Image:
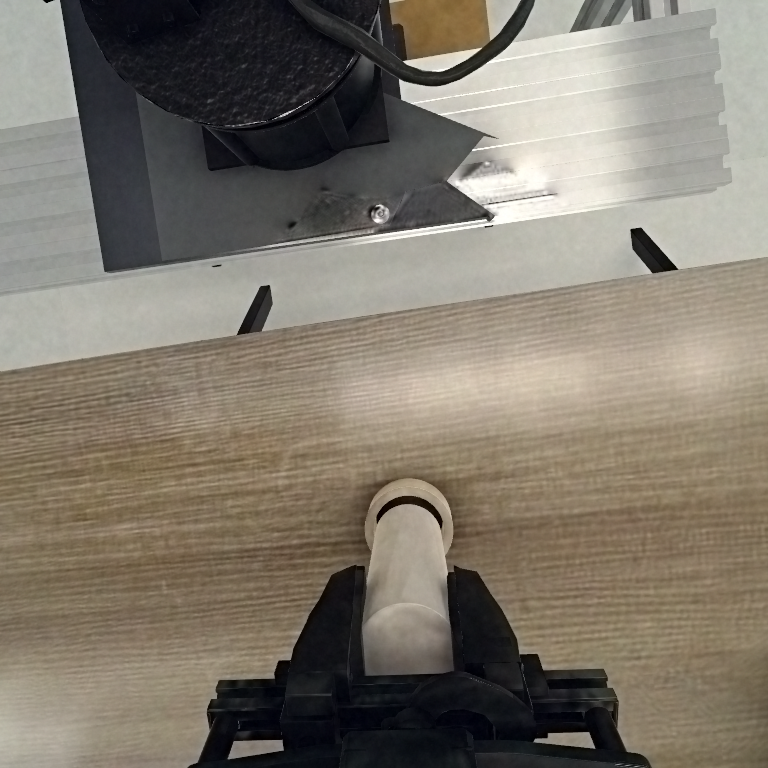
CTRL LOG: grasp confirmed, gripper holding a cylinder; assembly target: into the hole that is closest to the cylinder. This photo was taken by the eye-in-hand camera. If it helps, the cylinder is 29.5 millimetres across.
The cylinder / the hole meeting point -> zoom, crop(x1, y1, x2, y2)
crop(290, 470, 520, 700)
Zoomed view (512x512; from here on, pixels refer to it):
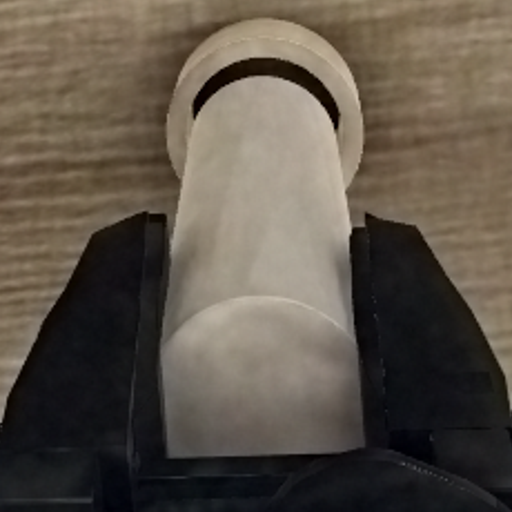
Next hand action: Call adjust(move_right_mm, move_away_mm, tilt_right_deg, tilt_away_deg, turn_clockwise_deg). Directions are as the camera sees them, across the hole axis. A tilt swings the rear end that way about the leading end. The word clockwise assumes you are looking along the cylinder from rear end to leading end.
adjust(0.1, 0.2, -1, 0, 0)
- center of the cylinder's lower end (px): (263, 147)
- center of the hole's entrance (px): (264, 134)
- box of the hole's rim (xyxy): [188, 58, 341, 210]
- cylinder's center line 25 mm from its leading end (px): (262, 196)
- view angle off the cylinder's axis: 20°
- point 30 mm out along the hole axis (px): (261, 190)
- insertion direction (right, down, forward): [0.06, -0.08, 0.99]
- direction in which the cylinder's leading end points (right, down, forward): [0.05, -0.08, 1.00]
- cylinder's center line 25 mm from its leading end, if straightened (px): (260, 196)
